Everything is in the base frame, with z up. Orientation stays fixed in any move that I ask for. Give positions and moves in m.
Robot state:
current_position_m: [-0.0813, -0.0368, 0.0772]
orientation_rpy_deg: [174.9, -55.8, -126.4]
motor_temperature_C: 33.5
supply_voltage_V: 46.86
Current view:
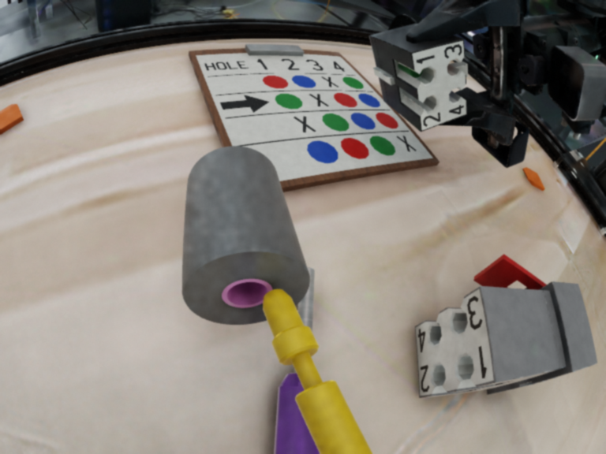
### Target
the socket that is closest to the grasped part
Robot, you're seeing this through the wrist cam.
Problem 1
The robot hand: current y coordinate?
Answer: -0.0368 m

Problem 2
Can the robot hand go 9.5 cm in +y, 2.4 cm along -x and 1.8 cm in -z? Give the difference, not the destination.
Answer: [-0.0240, 0.0950, -0.0180]
